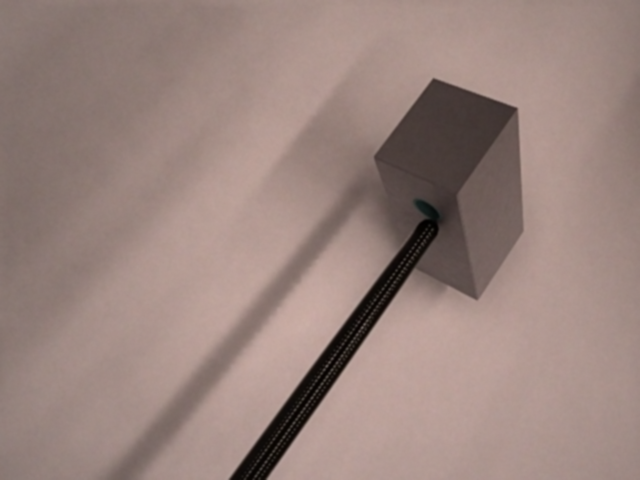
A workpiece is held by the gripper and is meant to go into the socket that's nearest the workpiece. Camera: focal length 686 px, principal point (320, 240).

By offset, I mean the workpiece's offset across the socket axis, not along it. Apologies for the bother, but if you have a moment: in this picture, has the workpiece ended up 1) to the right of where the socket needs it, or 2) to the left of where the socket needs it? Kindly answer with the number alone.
1
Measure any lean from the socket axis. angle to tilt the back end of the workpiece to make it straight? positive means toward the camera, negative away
-4°
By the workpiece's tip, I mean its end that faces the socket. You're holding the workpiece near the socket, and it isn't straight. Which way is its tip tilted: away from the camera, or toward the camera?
away
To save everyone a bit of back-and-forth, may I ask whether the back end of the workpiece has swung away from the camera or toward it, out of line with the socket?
Toward
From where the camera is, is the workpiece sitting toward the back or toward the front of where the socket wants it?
back
